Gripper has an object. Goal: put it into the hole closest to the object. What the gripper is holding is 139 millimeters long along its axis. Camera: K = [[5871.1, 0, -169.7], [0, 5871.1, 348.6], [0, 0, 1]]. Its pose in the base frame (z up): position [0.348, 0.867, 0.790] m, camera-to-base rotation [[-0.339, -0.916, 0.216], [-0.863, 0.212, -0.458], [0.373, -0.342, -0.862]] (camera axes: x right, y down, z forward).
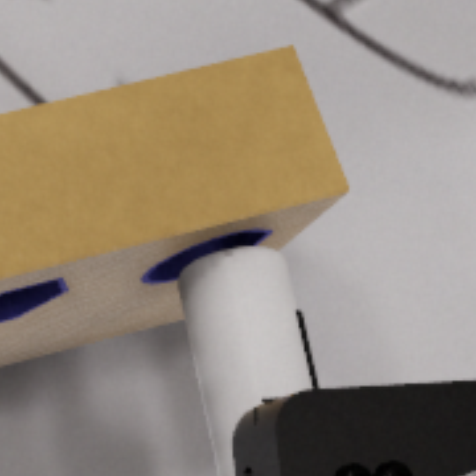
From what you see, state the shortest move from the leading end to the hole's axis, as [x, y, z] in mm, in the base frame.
[0.0, 1.2, -3.3]

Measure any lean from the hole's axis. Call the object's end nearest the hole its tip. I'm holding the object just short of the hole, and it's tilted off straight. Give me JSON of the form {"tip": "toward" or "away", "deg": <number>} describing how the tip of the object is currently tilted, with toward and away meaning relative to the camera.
{"tip": "away", "deg": 6}

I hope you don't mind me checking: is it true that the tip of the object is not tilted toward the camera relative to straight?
Yes

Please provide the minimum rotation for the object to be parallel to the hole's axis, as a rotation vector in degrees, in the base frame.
[0, -1, 10]

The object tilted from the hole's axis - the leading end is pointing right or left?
right

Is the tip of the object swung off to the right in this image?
Yes.

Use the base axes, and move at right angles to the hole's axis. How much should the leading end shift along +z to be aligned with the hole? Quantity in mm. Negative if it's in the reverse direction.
-3

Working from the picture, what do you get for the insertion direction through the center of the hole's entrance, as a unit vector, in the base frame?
[1.00, 0.00, 0.00]
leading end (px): [229, 262]
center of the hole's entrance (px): [207, 255]
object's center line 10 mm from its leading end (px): [242, 323]
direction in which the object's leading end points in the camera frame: [-0.18, -0.93, 0.31]
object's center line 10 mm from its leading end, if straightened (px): [252, 322]
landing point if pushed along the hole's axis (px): [223, 246]
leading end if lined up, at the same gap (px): [213, 272]
